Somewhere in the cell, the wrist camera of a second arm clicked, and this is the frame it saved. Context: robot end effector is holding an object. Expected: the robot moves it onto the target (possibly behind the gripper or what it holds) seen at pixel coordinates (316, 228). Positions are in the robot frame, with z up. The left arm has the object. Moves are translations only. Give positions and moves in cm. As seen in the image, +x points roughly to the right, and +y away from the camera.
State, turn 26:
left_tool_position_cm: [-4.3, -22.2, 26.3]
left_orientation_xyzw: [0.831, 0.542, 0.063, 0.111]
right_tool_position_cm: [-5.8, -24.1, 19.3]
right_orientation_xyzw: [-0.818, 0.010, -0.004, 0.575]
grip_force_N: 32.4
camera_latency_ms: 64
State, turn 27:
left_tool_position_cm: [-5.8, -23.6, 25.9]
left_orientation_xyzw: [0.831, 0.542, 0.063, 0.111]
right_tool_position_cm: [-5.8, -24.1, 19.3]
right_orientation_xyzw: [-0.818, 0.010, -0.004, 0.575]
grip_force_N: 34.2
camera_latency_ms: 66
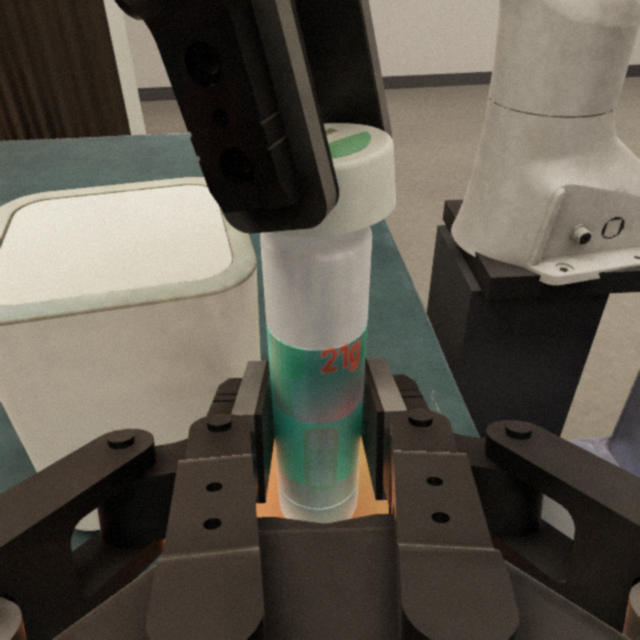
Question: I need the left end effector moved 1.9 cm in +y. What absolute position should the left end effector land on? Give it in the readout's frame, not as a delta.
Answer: [-5.8, -21.7, 25.9]
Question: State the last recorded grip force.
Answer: 34.2 N
